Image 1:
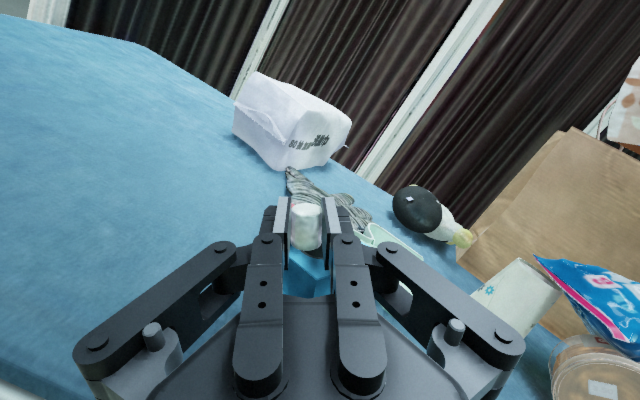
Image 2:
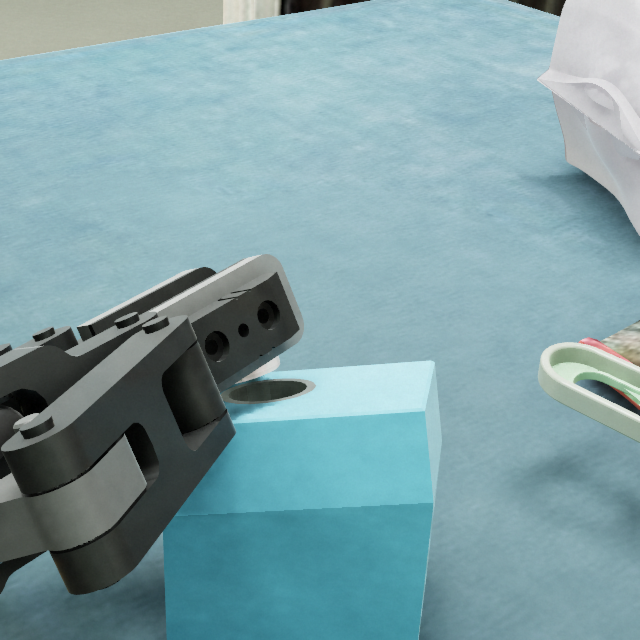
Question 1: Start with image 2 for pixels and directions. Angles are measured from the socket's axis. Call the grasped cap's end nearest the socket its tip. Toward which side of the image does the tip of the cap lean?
Right

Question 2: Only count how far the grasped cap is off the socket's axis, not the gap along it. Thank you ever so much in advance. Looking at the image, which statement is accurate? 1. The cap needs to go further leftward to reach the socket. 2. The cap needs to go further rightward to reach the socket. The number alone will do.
2

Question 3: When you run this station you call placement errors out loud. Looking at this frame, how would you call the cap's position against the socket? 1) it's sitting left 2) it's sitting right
1

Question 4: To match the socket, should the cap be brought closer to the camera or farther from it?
Closer

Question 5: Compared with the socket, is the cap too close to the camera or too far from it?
Too far

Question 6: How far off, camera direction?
5.9 mm too far from the camera.

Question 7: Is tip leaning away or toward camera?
toward

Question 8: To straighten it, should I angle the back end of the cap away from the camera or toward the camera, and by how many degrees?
Toward the camera, 3 degrees

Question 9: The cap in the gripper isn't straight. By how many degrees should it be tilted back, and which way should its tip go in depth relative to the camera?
3°, tip away from the camera
